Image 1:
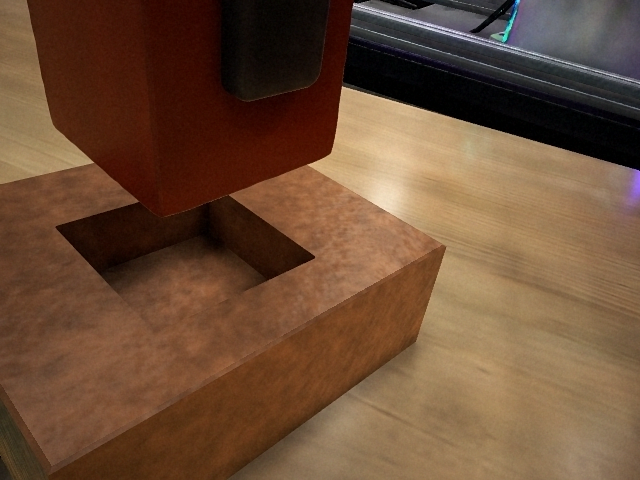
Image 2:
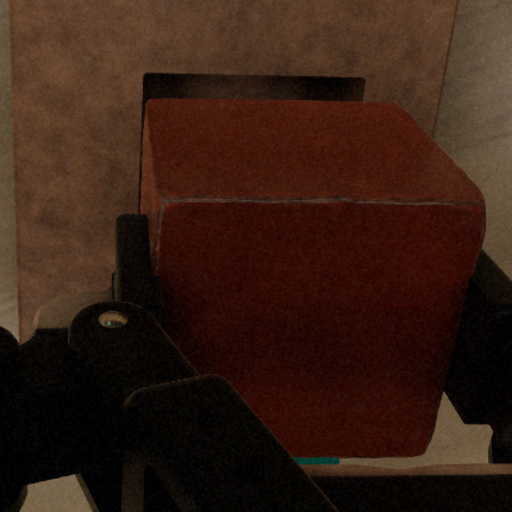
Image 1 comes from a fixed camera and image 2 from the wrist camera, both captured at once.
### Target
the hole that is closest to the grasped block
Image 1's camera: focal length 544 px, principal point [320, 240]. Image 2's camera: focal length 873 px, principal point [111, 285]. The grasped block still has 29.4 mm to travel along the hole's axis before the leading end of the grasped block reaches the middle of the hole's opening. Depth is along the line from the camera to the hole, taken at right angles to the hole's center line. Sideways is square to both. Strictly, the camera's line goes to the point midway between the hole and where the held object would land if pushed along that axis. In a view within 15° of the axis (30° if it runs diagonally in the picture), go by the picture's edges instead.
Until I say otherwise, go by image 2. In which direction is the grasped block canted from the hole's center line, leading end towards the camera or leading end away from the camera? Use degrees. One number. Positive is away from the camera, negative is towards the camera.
-4
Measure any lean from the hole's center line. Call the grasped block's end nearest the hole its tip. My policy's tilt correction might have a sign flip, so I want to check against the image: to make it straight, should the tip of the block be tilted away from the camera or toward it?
The tip should be tilted away from the camera.
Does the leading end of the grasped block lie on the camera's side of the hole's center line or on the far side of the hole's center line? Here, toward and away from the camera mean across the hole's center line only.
camera's side
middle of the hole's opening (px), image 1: [187, 242]
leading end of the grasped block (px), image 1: [194, 141]
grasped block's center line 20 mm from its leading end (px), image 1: [191, 63]
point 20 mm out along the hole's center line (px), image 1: [187, 178]
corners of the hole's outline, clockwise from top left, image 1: [54, 226], [209, 181], [316, 257], [155, 333]
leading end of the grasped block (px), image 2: [258, 213]
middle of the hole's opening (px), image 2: [244, 180]
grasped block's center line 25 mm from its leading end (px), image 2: [279, 268]
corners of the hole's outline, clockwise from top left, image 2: [142, 72], [366, 77], [337, 277], [135, 272]
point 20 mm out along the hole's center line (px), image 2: [256, 209]
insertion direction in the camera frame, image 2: [0.01, -0.43, 0.90]
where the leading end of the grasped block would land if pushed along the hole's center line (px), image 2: [241, 170]
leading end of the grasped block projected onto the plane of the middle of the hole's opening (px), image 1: [193, 237]
